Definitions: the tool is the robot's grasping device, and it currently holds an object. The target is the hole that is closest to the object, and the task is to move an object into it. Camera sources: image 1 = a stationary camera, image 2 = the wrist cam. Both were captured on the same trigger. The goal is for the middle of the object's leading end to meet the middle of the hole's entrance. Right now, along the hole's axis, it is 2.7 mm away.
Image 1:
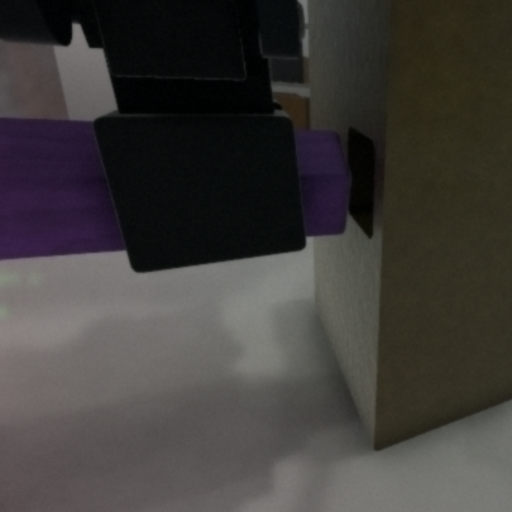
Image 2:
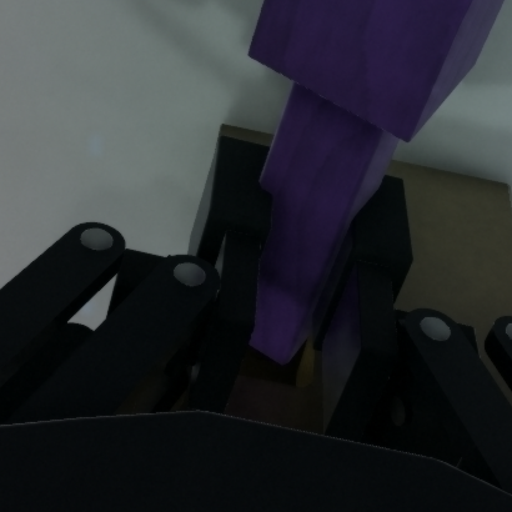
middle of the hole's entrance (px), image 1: (359, 181)
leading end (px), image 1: (342, 183)
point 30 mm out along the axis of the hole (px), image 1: (118, 188)
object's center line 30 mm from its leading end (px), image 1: (94, 187)
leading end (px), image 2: (268, 320)
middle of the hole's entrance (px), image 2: (263, 335)
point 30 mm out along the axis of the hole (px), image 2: (310, 170)
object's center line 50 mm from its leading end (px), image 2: (383, 19)
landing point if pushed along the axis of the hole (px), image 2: (264, 333)
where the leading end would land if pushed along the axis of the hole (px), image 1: (359, 182)
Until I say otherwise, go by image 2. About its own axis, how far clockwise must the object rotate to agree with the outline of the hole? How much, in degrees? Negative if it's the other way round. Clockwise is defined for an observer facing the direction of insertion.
-24.4
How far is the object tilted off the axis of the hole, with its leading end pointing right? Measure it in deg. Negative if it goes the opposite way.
-3.6
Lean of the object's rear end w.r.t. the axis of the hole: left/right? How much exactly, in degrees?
right, 3.6 degrees
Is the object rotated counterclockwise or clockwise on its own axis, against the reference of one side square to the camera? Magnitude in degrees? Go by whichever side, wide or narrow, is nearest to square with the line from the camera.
clockwise, 13.7 degrees
